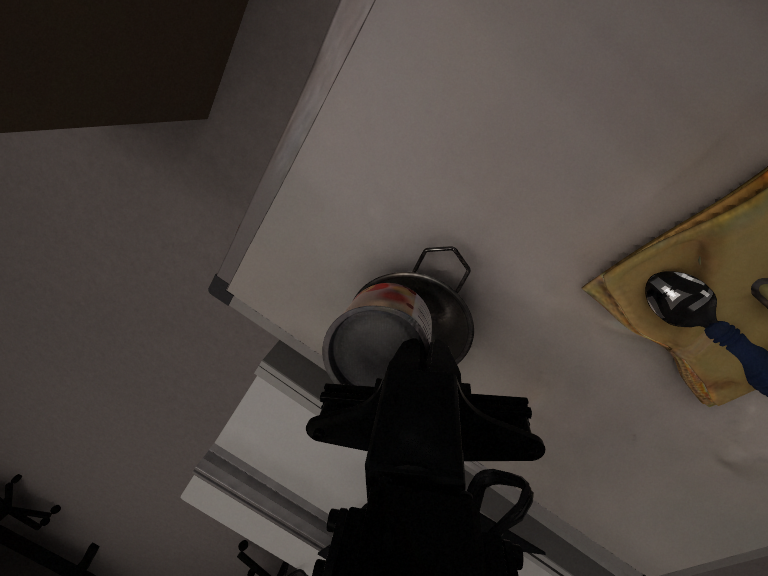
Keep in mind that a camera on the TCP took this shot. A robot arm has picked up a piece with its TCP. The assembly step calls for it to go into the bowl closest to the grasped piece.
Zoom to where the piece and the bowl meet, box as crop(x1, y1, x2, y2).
crop(230, 140, 510, 420)
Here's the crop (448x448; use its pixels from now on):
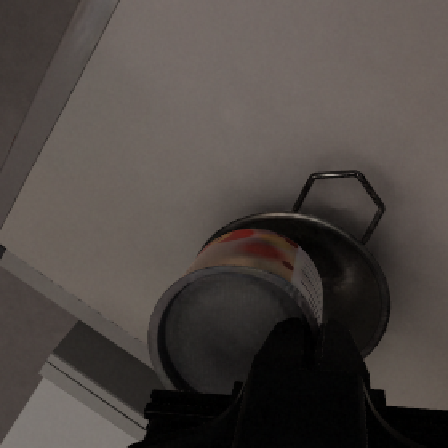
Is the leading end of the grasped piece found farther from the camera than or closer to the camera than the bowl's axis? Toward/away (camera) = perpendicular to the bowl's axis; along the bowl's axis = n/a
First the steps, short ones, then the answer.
Leading end at (254, 293), bowl at (285, 303)
Gap along the axis ≈ 10.0 mm
Pushed straight in, it lands at (258, 281)
Its miss has a component of 13.2 px closer to the camera
Scale that way ≈ 1.69 px/mm
Offset = 13.2 / 1.69 = 7.8 mm
So: Closer
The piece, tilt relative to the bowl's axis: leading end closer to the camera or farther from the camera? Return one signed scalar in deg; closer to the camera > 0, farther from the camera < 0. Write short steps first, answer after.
Leading end at (254, 293)
50 mm back along its center line: (236, 342)
If it were straight, that would be at (230, 363)
The difference has a component of 20.5 px closer to the camera
At about 1.96 px/mm, that's 20.5 / 1.96 = 10.5 mm
Its tail end leans asin(10.5 / 50) = 12° that way, so its leading end points farther from the camera
So: -12
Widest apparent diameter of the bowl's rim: 185 px
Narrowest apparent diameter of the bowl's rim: 151 px
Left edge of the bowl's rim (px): (197, 277)
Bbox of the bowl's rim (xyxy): [198, 221, 381, 374]
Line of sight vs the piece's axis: 23 deg
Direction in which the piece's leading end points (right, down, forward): [0.15, -0.28, 0.95]
